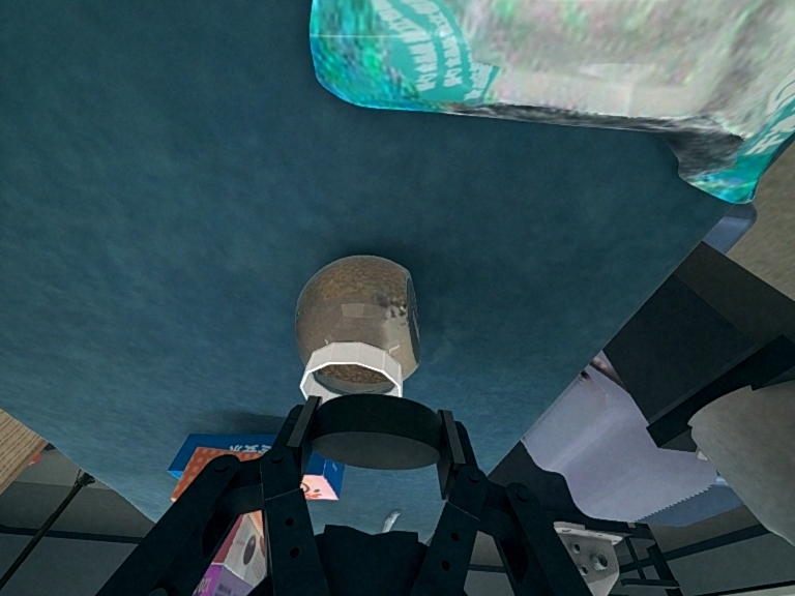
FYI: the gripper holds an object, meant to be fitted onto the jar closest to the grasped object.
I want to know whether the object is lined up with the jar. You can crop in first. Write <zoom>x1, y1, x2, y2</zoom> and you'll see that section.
<zoom>250, 240, 540, 530</zoom>
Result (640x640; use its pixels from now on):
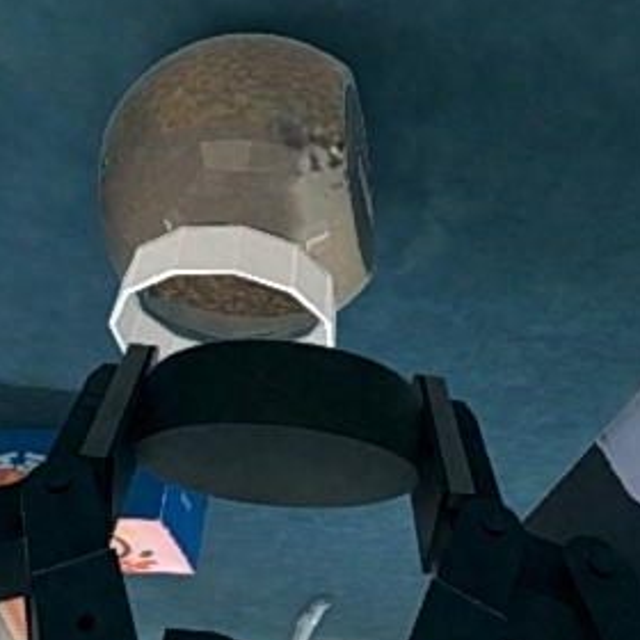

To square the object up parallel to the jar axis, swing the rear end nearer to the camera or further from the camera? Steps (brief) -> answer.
Leading end at x=283, y=396
10 mm back along its center line: x=279, y=440
If it were straight, that would be at x=279, y=437
The difference has a component of 2.8 px further from the camera
At about 2.0 px/mm, that's 2.8 / 2.0 = 1.4 mm
Its rear end leans asin(1.4 / 10) = 8° that way, so its leading end points nearer to the camera
Answer: Nearer

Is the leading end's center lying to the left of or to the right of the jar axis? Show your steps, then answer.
Leading end at x=283, y=396, jar at x=223, y=339
Gap along the axis ≈ 13.9 mm
Pushed straight on, it lands at x=288, y=345
Its miss has a component of 65.5 px to the right
Scale that way ≈ 3.86 px/mm
Offset = 65.5 / 3.86 = 17.0 mm
Answer: Right

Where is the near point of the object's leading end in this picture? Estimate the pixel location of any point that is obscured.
x=297, y=340

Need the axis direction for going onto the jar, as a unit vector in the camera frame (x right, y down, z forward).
[0.04, -0.64, 0.77]

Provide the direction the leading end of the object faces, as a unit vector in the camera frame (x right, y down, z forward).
[0.06, -0.74, 0.67]

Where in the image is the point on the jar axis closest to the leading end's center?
x=214, y=390
